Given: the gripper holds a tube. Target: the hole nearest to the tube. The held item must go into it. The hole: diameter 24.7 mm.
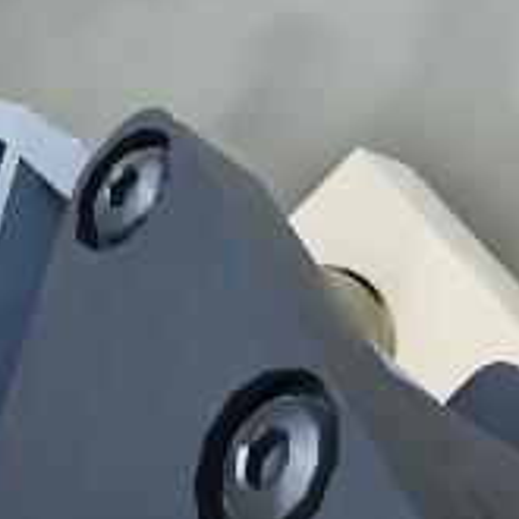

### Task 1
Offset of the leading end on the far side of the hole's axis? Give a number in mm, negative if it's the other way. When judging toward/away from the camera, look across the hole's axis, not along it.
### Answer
-0.3

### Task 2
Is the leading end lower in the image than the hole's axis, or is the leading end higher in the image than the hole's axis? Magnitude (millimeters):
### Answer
0.3 mm higher

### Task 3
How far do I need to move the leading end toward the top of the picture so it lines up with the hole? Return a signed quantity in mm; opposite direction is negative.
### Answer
-0.3
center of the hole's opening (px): [327, 339]
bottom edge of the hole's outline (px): [330, 416]
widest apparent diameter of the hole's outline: 152 px
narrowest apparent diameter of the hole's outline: 134 px
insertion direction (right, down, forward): [0.43, 0.27, 0.86]
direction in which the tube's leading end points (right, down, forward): [0.40, 0.32, 0.86]
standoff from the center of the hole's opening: 2.7 mm
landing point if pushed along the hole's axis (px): [329, 337]
